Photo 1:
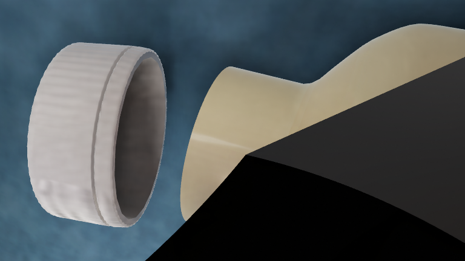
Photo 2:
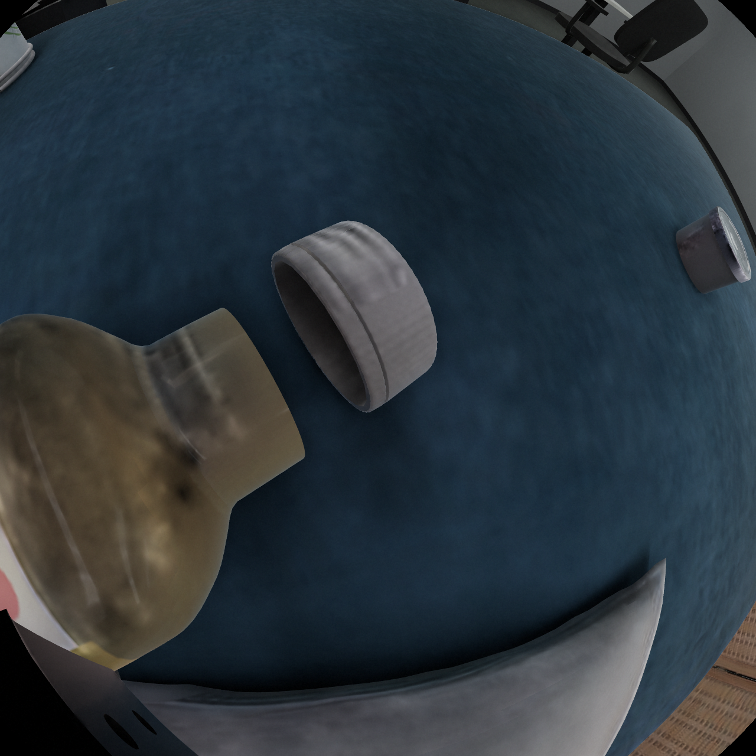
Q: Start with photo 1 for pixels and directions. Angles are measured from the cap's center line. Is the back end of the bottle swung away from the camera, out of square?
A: No
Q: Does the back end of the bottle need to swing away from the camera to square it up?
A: Yes
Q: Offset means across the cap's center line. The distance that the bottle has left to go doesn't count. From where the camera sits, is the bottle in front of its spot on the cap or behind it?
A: in front
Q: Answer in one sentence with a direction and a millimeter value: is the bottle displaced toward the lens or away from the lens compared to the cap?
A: It is displaced 3 mm toward the lens.
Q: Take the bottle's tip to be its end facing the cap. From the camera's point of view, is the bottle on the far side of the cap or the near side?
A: The near side
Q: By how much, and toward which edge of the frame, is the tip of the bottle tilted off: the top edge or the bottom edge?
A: 8° toward the top edge
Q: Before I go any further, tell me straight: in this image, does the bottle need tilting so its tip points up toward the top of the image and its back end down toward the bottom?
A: No
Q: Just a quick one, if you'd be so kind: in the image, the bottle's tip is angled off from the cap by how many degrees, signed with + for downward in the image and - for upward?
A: -8°
